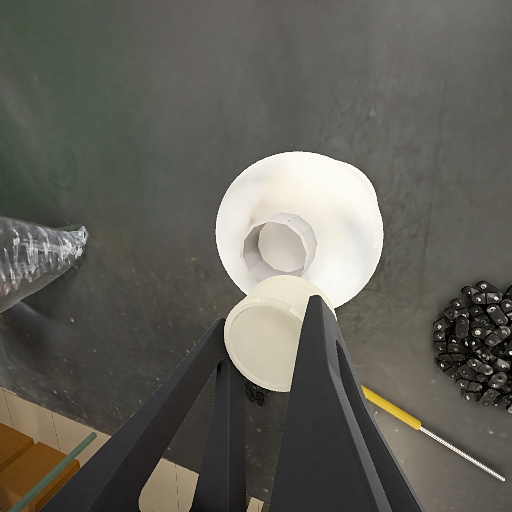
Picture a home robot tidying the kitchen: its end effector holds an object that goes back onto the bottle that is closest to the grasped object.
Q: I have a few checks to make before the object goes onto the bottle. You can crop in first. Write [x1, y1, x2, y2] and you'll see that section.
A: [190, 140, 500, 450]
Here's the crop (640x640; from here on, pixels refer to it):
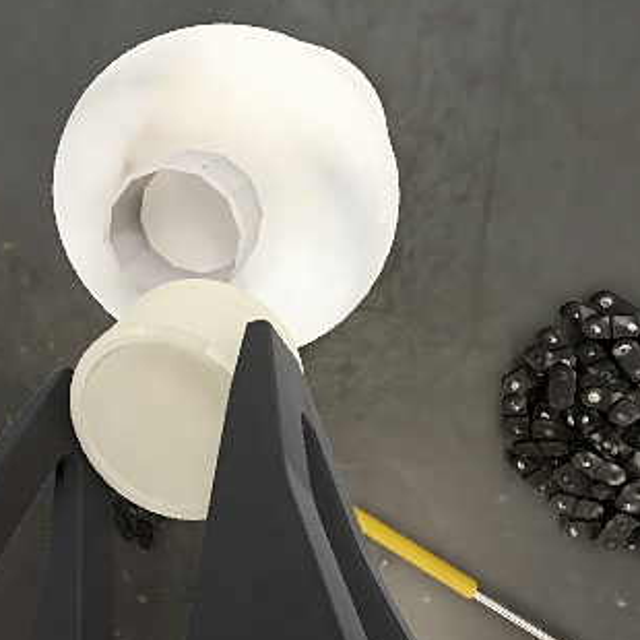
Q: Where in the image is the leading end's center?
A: (205,368)
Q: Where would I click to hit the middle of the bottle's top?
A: (171,236)
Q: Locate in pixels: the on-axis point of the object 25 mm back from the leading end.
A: (161,427)
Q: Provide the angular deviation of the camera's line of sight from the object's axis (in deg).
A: 30°
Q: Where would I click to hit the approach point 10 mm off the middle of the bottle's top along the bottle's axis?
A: (156,249)
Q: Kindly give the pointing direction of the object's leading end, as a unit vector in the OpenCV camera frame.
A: [0.40, -0.21, 0.89]
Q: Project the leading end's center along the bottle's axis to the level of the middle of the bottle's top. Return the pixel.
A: (213,352)
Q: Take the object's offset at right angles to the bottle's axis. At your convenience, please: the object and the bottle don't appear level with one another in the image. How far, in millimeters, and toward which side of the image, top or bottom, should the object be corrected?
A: Toward the top, 25.6 mm
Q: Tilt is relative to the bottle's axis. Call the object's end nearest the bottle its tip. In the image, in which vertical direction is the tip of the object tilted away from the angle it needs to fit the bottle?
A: Down
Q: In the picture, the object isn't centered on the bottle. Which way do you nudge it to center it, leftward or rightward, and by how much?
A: Leftward, 10.2 mm
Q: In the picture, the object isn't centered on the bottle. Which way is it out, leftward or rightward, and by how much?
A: Rightward, 10.2 mm
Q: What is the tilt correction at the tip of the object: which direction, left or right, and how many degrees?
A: Left, 3°
